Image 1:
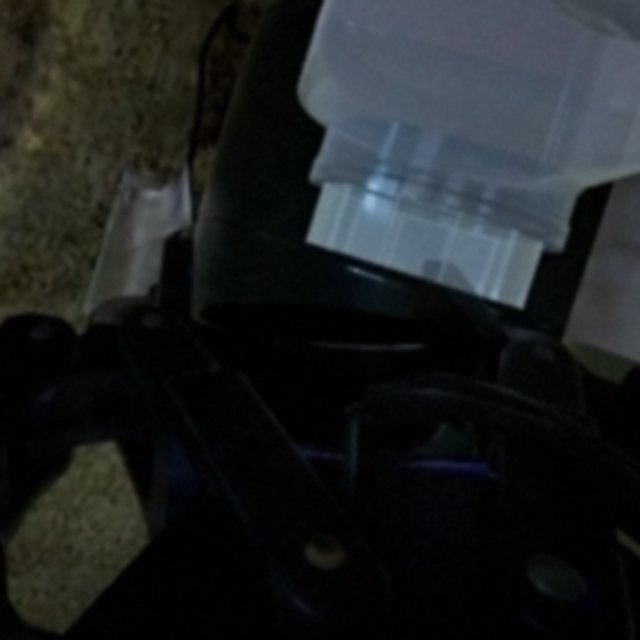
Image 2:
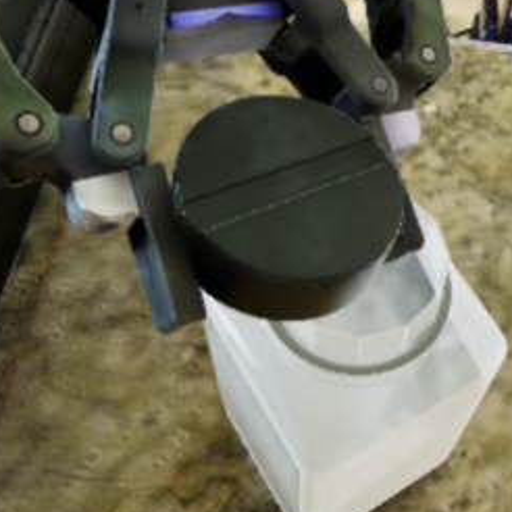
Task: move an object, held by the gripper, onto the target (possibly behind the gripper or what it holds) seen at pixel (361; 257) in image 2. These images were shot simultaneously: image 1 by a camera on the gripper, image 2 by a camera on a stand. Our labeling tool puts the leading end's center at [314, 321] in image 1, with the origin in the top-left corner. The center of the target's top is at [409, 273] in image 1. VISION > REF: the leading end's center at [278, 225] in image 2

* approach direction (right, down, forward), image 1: [0.30, -0.95, -0.03]
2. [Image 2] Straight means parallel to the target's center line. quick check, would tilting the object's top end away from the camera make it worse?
yes
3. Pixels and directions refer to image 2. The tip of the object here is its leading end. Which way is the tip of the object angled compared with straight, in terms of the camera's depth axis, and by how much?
Toward the camera, 7°
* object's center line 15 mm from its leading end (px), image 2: [291, 190]
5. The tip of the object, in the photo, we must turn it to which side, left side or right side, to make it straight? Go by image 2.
right
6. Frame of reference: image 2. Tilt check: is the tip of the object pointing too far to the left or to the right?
left
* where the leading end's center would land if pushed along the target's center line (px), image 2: [279, 254]
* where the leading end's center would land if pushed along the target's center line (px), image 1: [336, 251]
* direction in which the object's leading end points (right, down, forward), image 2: [-0.32, 0.58, 0.75]
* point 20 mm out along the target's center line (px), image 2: [366, 220]
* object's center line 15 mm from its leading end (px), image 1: [309, 390]
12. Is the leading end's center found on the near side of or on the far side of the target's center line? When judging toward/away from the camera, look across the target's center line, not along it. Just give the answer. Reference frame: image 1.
near side
